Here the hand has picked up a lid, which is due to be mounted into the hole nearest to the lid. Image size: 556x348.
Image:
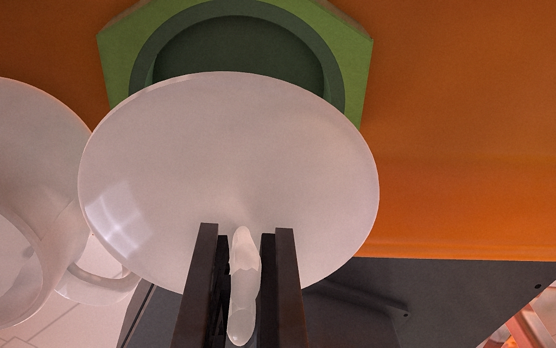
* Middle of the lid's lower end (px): (232, 203)
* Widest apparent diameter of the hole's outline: 188 px
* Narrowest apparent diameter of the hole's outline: 170 px
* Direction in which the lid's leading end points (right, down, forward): [-0.03, -0.63, 0.78]
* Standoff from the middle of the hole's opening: 72.4 mm
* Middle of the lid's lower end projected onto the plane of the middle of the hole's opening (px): (237, 91)
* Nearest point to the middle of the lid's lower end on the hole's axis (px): (235, 228)

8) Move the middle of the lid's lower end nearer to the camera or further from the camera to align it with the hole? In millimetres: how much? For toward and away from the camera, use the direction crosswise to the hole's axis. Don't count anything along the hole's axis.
8.5 mm further

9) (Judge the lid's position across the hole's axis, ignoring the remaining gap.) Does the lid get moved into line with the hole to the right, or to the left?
right

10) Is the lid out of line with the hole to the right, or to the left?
left

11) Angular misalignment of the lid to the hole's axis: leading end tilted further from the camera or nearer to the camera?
Nearer

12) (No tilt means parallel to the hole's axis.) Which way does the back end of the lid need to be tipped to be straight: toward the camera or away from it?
The back end needs to be tipped toward the camera.
